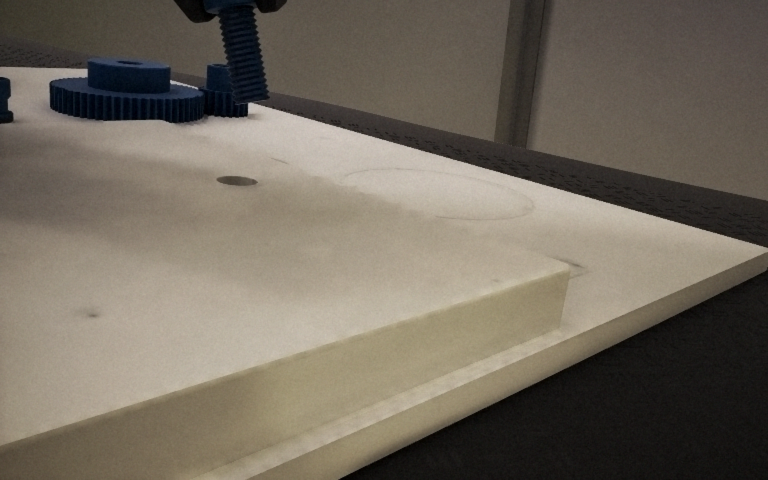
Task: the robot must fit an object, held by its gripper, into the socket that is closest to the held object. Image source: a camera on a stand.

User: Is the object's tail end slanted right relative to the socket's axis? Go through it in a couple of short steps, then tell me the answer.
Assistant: Lower end at (252, 102)
20 mm back along its center line: (235, 8)
If it were straight, that would be at (257, 7)
The difference has a component of 22.4 px left
At about 4.77 px/mm, that's 22.4 / 4.77 = 4.7 mm
Its tail end leans asin(4.7 / 20) = 14° that way, so its lower end points right
Answer: no
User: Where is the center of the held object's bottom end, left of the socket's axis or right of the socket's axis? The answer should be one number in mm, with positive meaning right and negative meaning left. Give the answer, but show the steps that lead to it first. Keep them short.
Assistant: Lower end at (252, 102), socket at (237, 180)
Gap along the axis ≈ 17.9 mm
Pushed straight in, it lands at (247, 181)
Its miss has a component of 10.8 px right
Scale that way ≈ 4.48 px/mm
Offset = 10.8 / 4.48 = 2.4 mm
Answer: 2.4
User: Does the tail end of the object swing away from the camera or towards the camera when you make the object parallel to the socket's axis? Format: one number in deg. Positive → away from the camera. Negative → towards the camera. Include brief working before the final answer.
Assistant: If it were straight, the object would be seen about 82° from end-on
It's seen about 91° from end-on
Its tail end leans 91 - 82 = 9° away from the camera, so its lower end points towards the camera
Answer: -9
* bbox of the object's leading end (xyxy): [234, 99, 270, 104]
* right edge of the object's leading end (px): (270, 99)
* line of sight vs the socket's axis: 76°
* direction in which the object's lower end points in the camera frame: [0.15, 0.97, 0.18]
